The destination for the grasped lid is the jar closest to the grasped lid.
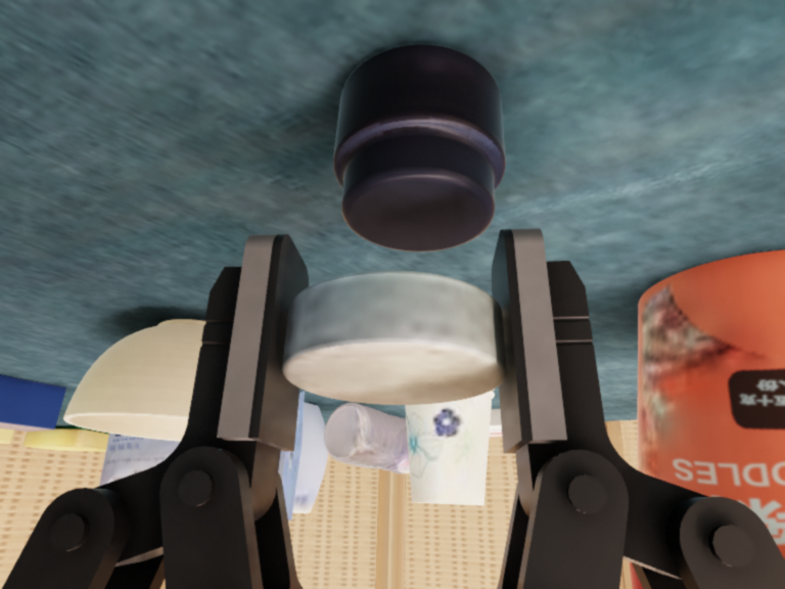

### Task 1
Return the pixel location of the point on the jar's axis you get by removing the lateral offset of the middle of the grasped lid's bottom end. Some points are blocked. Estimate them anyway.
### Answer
[414, 331]
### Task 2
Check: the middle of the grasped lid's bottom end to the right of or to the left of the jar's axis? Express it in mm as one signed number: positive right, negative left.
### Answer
-4
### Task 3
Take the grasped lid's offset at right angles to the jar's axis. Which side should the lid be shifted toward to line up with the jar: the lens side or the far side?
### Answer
the far side
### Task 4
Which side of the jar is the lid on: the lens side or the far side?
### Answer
the lens side
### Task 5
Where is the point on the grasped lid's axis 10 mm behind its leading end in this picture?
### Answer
[394, 367]
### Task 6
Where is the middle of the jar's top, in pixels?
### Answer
[417, 220]
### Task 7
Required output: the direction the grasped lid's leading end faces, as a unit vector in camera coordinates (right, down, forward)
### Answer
[0.02, -0.91, 0.42]
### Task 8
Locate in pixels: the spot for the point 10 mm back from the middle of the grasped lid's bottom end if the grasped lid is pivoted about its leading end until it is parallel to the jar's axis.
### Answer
[393, 368]
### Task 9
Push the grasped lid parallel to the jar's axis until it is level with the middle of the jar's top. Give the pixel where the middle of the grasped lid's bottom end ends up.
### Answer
[400, 198]
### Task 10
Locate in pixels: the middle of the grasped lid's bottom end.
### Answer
[395, 317]
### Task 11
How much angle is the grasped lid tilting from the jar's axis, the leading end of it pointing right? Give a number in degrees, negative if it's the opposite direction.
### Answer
-1
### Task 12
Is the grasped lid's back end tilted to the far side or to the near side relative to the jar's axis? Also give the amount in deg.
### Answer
Near side, 3°
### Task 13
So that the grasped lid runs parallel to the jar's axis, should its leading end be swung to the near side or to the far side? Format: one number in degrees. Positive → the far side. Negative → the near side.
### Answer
-3
